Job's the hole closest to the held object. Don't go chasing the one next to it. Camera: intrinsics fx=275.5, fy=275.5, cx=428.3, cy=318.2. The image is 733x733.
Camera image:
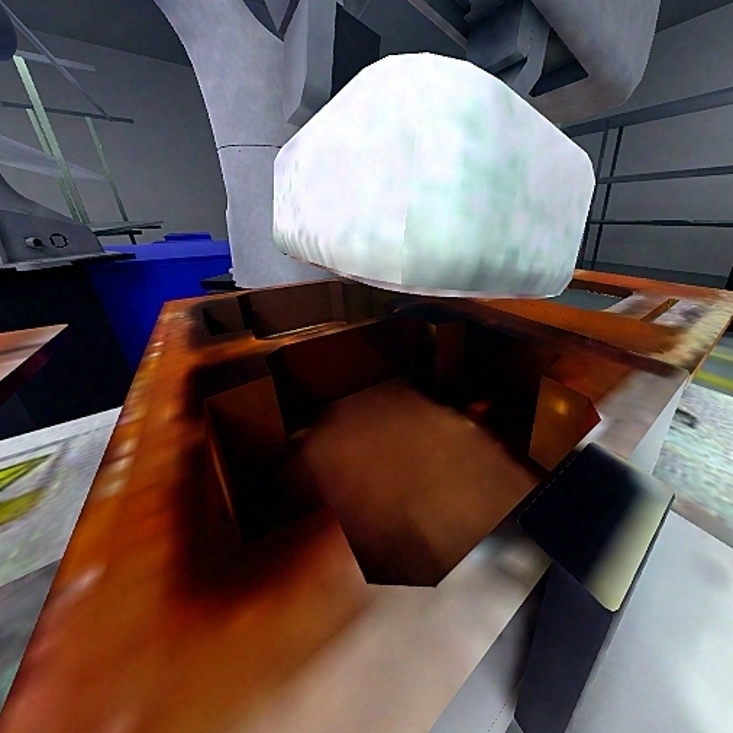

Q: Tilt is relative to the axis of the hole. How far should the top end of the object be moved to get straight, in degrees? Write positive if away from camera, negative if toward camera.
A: -8°

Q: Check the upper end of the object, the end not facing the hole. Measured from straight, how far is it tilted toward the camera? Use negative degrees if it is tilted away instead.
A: -8°

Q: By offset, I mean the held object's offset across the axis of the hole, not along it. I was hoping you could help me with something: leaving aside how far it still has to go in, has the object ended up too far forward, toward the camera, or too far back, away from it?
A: back

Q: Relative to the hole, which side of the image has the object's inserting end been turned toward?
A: Left

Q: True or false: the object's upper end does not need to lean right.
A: true
